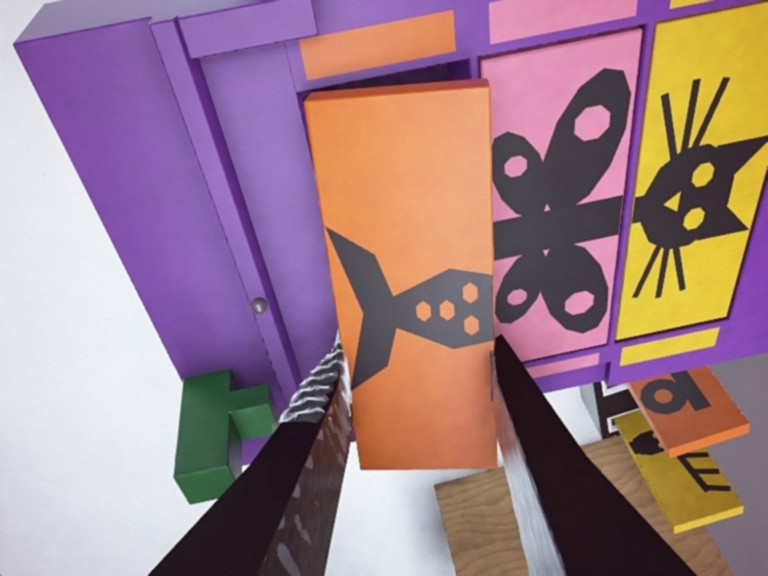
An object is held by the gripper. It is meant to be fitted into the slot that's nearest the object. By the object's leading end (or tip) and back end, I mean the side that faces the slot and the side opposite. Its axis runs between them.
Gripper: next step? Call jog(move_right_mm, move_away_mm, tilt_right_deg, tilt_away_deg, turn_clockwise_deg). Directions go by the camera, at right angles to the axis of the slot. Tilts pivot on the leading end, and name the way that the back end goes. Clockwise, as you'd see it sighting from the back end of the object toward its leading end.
jog(1.1, 3.2, 11, 13, -3)
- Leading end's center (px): (415, 295)
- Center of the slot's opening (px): (409, 259)
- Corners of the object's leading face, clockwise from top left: (309, 92), (488, 77), (496, 450), (363, 451)
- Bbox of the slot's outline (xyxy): [295, 57, 486, 398]
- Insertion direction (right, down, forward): [-0.16, -0.63, 0.76]
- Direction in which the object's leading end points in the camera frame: [0.08, -0.49, 0.87]
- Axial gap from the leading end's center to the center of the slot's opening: 1.71 cm
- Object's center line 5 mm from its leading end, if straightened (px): (420, 310)
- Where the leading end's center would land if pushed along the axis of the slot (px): (401, 250)
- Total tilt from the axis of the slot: 17.0°
